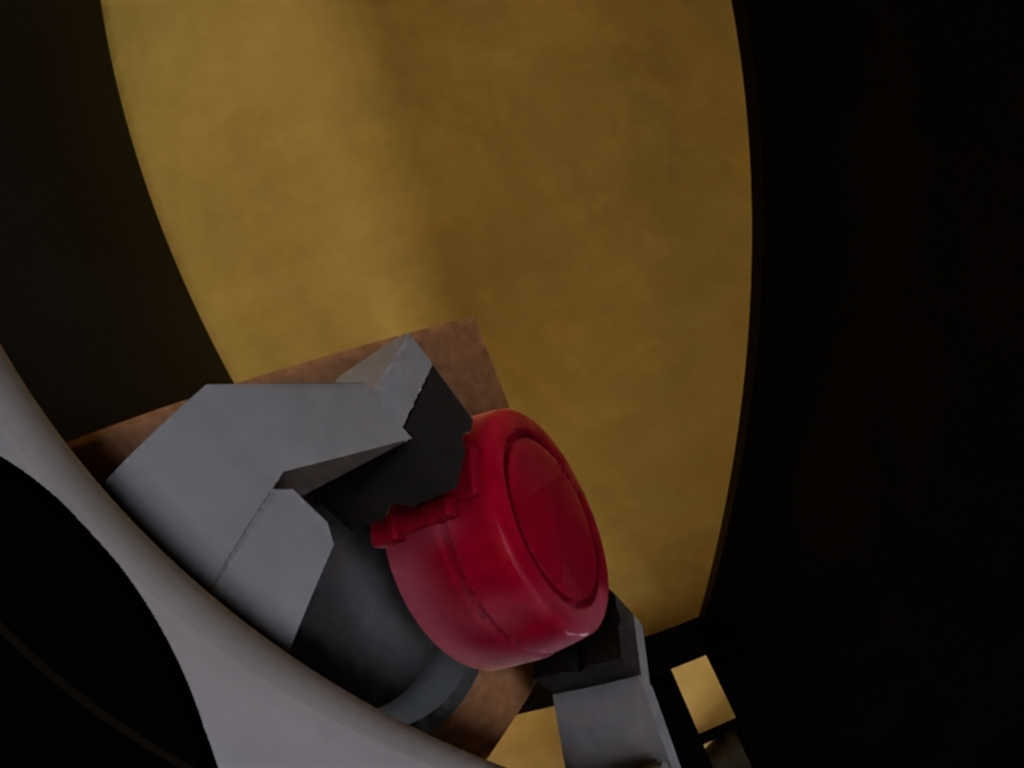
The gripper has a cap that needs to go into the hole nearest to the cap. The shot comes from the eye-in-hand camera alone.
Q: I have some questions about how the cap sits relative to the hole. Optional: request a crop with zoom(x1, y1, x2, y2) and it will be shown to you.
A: zoom(100, 248, 620, 768)
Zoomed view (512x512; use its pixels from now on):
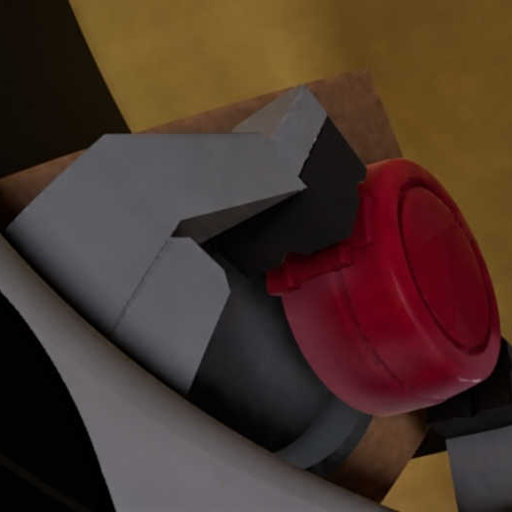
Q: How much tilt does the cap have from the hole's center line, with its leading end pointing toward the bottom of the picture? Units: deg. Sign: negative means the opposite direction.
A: 13.9
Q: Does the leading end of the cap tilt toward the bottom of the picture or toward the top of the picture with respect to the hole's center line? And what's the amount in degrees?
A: down, 13.9°
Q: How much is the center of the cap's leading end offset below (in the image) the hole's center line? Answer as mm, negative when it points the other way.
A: -9.4
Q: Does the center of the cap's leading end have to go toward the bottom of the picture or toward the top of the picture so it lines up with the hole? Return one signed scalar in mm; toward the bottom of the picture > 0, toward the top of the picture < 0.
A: 9.4
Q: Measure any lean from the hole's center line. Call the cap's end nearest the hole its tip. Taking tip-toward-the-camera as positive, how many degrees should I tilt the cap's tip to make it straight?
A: -6.6 degrees
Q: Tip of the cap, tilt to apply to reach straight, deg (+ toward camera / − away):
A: -6.6°
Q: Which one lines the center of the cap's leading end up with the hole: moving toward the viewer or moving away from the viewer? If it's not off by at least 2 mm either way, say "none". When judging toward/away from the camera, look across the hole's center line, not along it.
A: toward
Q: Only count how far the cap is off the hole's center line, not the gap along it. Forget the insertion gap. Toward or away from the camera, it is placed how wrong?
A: Too far away from the camera
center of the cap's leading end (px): [359, 296]
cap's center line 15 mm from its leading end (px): [431, 268]
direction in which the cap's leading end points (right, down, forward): [-0.84, 0.45, 0.32]
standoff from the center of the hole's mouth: 7.7 mm
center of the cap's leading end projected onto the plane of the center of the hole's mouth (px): [329, 297]
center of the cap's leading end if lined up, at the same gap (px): [317, 350]
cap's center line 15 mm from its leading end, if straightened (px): [430, 289]
